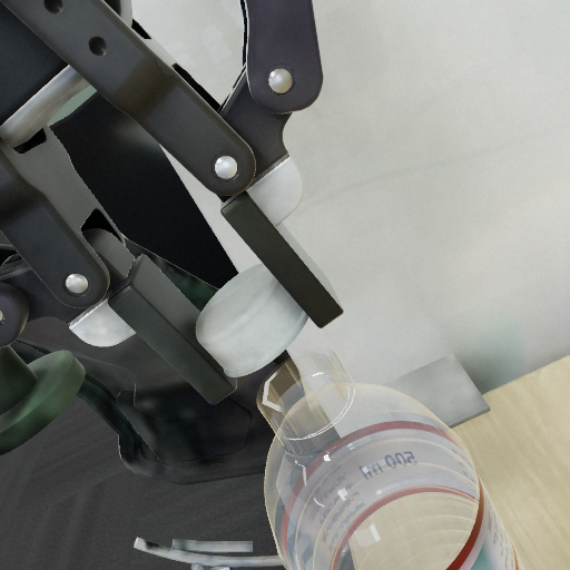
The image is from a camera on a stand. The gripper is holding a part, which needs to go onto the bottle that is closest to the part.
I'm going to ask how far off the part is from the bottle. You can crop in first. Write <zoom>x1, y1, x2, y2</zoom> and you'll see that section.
<zoom>170, 250, 370, 450</zoom>
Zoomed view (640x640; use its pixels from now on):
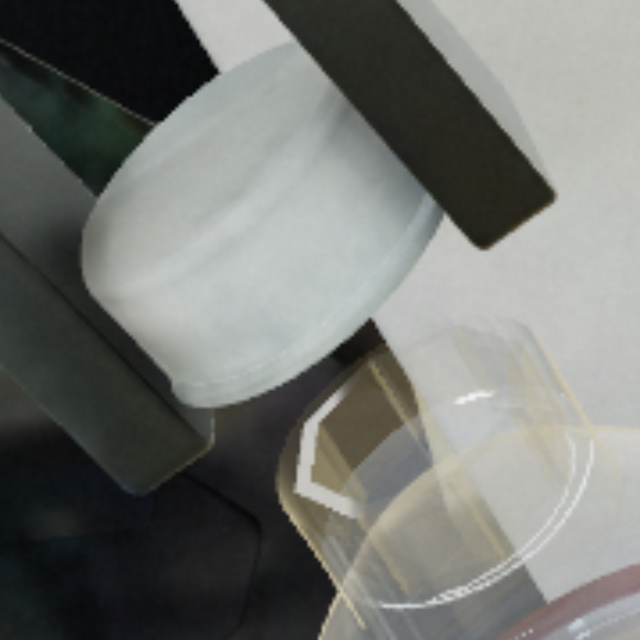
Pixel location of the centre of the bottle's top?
(409, 417)
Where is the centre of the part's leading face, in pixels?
(305, 261)
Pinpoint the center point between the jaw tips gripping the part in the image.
(333, 294)
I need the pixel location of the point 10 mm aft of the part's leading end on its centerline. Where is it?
(224, 174)
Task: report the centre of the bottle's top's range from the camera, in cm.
15.0 cm
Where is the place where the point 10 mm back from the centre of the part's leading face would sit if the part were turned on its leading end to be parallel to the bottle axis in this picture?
(243, 163)
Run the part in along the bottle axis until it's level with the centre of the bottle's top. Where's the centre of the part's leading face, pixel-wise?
(405, 419)
